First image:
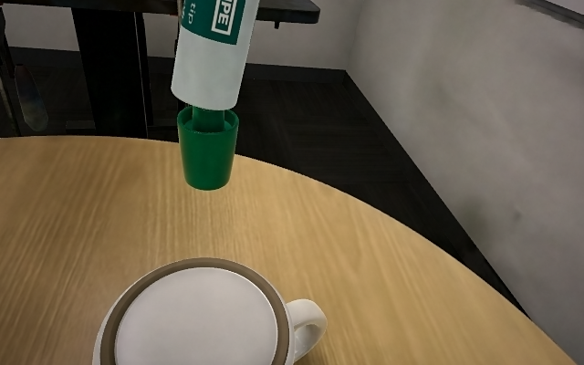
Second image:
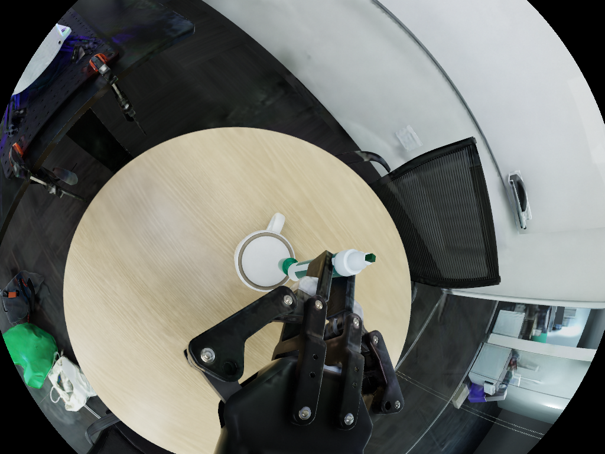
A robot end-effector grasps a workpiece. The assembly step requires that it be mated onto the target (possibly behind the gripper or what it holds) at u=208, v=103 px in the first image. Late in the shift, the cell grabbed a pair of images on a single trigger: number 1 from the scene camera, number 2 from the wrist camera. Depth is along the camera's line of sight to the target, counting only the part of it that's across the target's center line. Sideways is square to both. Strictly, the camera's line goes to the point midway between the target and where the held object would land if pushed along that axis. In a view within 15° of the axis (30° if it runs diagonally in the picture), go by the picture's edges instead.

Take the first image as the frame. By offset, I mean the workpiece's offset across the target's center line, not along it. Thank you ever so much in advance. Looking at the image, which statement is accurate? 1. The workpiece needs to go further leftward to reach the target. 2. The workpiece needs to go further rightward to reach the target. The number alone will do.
2
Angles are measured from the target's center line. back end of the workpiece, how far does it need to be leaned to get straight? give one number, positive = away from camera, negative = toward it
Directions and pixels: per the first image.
-6°
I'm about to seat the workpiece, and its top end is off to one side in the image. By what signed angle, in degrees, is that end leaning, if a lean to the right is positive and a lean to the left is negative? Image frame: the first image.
9°
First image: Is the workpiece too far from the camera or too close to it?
Too close to the camera, by 4.8 mm.
